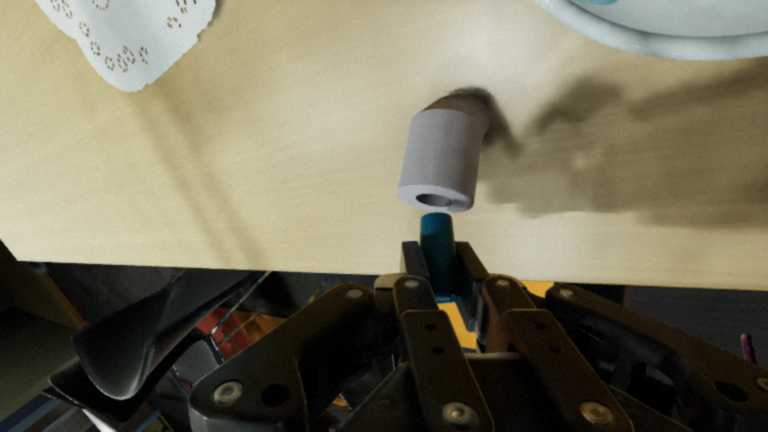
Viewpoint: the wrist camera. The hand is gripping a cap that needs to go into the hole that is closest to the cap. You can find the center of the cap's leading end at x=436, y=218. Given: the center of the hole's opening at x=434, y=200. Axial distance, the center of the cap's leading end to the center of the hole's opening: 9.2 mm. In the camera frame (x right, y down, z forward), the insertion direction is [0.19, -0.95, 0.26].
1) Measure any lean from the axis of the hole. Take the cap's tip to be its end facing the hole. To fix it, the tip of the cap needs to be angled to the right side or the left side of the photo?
It needs to be angled to the right side.
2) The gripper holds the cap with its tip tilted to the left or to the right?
The tip is tilted to the left.
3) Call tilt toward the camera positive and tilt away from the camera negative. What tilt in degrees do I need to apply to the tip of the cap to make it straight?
+8°
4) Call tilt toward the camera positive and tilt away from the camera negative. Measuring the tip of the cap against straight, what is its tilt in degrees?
-8°
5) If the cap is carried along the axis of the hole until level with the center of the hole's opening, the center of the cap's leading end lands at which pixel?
x=439, y=198
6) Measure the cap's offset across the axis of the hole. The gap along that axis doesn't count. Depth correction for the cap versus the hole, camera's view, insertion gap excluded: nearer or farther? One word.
farther
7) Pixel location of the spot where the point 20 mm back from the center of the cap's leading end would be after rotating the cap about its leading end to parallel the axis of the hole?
x=428, y=263
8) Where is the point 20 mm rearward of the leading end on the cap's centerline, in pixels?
x=437, y=262
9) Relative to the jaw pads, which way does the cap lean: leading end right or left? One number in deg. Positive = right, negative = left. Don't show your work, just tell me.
1
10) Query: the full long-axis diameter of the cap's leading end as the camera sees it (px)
32
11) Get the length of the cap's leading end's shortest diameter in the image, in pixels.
13
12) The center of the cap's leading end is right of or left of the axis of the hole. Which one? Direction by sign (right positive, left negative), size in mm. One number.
2.0
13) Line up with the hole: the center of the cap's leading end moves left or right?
Left
